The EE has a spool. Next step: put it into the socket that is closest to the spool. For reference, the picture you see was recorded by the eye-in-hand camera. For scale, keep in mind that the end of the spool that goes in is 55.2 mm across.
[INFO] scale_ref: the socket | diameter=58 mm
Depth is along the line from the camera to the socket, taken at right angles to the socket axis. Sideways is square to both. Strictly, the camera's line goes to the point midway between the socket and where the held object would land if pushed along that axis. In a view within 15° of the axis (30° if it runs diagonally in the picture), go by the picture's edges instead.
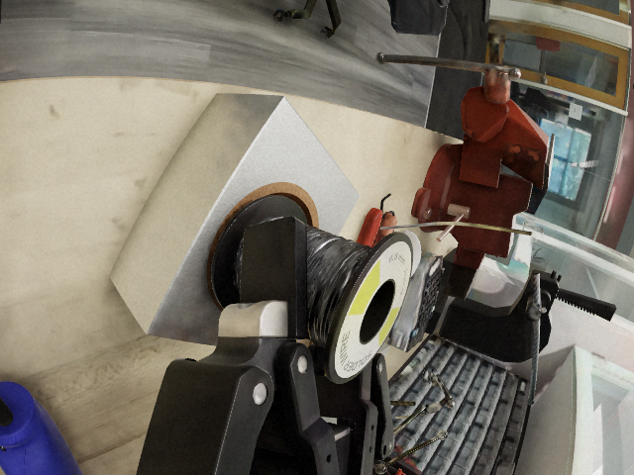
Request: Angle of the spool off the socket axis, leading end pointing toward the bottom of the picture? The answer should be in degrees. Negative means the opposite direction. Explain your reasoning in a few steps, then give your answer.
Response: Leading end at (264, 258)
50 mm back along its center line: (366, 307)
If it were straight, that would be at (362, 314)
The difference has a component of 8.9 px toward the top of the picture
At about 2.93 px/mm, that's 8.9 / 2.93 = 3.0 mm
Its back end leans asin(3.0 / 50) = 3° that way, so its leading end points toward the bottom of the picture
Final answer: +3
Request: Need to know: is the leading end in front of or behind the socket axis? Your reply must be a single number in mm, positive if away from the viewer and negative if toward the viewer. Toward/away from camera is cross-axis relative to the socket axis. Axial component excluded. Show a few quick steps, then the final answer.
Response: Leading end at (264, 258), socket at (270, 254)
Gap along the axis ≈ 4.1 mm
Pushed straight in, it lands at (258, 254)
Its miss has a component of 10.5 px toward the viewer
Scale that way ≈ 1.48 px/mm
Offset = 10.5 / 1.48 = 7.1 mm
Final answer: -7.1
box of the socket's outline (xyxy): [216, 192, 312, 310]
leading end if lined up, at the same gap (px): (276, 258)
